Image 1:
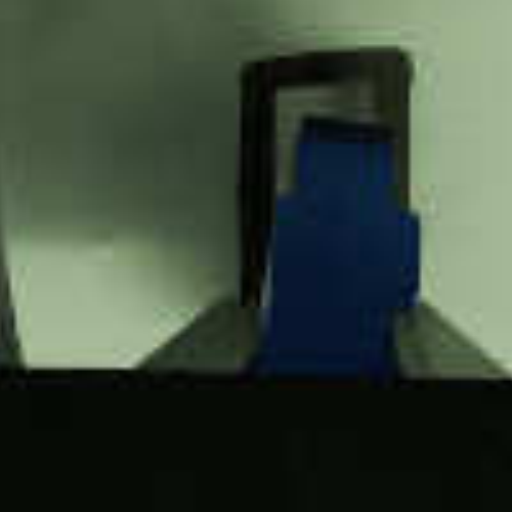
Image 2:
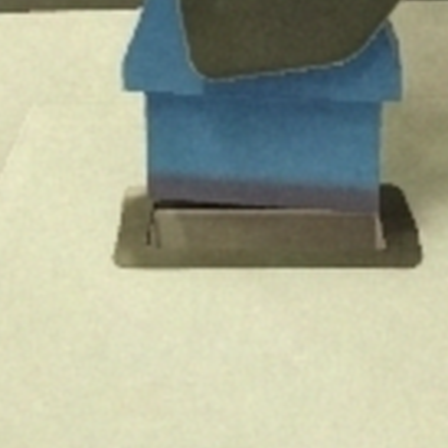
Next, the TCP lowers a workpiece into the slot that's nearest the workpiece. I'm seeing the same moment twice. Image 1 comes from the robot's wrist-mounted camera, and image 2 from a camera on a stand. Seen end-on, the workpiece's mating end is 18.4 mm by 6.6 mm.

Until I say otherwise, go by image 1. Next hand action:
Swing the workpiece's tail end 8.5 degrees to the right and 2.7 degrees further from the camera, pivoting on its leading end. Roll it 7.7 degrees anticlockwise, as seen from its tail end. Then guide it straight in.

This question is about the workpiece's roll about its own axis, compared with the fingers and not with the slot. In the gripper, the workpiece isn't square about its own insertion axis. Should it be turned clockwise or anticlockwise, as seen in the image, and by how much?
anticlockwise, 6.8°

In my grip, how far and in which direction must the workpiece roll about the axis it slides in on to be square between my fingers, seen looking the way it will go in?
6.8° counterclockwise
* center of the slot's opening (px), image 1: [325, 207]
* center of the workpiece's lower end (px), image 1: [329, 240]
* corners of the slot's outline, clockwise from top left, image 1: [274, 88], [378, 79], [375, 323], [272, 334]
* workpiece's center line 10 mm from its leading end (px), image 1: [325, 355]
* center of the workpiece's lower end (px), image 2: [264, 190]
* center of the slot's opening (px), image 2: [264, 223]
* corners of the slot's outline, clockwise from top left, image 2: [153, 199], [377, 198], [389, 249], [145, 249]
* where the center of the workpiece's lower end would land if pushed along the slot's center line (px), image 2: [265, 222]
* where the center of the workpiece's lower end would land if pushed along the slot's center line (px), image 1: [324, 206]

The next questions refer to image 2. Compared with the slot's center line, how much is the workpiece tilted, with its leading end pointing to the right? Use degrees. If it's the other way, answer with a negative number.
-1.2
